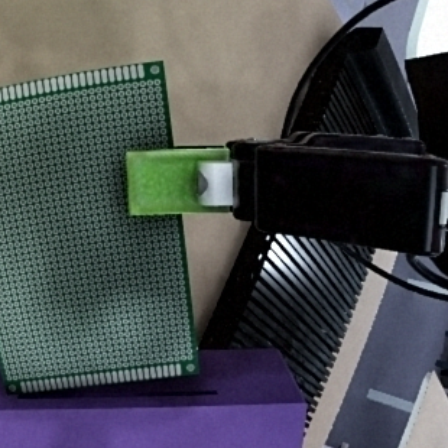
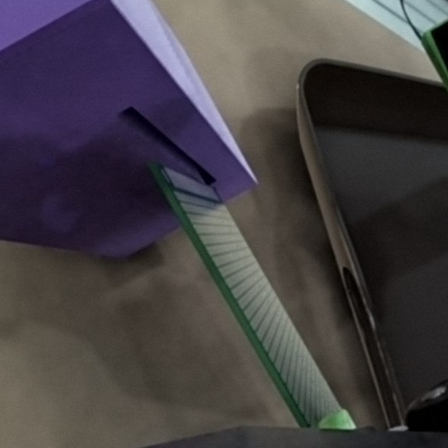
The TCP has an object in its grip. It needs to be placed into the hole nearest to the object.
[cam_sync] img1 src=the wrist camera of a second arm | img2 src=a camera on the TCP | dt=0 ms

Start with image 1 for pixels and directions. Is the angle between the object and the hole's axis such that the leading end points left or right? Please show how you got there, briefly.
Leading end at (100, 384)
50 mm back along its center line: (79, 264)
If it were straight, that would be at (92, 263)
The difference has a component of 13.2 px left
At about 2.68 px/mm, that's 13.2 / 2.68 = 4.9 mm
Its tail end leans asin(4.9 / 50) = 6° that way, so its leading end points right
=> Right
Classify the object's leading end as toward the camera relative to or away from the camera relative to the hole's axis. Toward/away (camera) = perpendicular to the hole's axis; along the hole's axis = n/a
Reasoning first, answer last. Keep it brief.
Image 1: leading end at (100, 384), hole at (116, 395)
Image 2: leading end at (188, 178), hole at (178, 156)
Let g be the gap along the axis, d the offset away from image 1's camera, and s the offset to the right in image 1
s ≈ -5.8 mm
In image 1 it looks 4.8 mm out along the axis: 0.89 g + 0.46 d + 0.01 s = 4.8
In image 2 it looks -0.5 mm across the axis (right is positive): -0.97 d - 0.23 s = -0.5
Solving: g = 4.5 mm, d = 1.9 mm
=> Away
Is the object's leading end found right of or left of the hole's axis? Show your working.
Leading end at (100, 384), hole at (116, 395)
Gap along the axis ≈ 4.5 mm
Pushed straight in, it lands at (101, 394)
Its miss has a component of 14.3 px left
Scale that way ≈ 2.45 px/mm
Offset = 14.3 / 2.45 = 5.8 mm
=> Left
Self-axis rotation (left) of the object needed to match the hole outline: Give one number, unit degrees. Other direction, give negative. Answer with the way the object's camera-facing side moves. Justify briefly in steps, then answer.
Across its leading end, its midline runs from (7, 394) to (199, 372)
Matched to the hole, that would run from (7, 394) to (199, 373)
So it's rolled about 0°
=> 0
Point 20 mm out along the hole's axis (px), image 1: (113, 349)
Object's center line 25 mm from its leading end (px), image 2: (237, 263)
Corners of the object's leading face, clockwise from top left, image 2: (146, 164), (153, 160), (214, 187), (210, 190)
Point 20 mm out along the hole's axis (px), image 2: (217, 227)
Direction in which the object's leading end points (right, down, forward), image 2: [-0.49, -0.87, -0.11]
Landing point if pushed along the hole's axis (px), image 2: (180, 163)
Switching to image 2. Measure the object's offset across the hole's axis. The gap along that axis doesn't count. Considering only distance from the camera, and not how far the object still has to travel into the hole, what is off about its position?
It is too far from the camera
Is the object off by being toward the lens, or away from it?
Away from the lens, 6.1 mm.
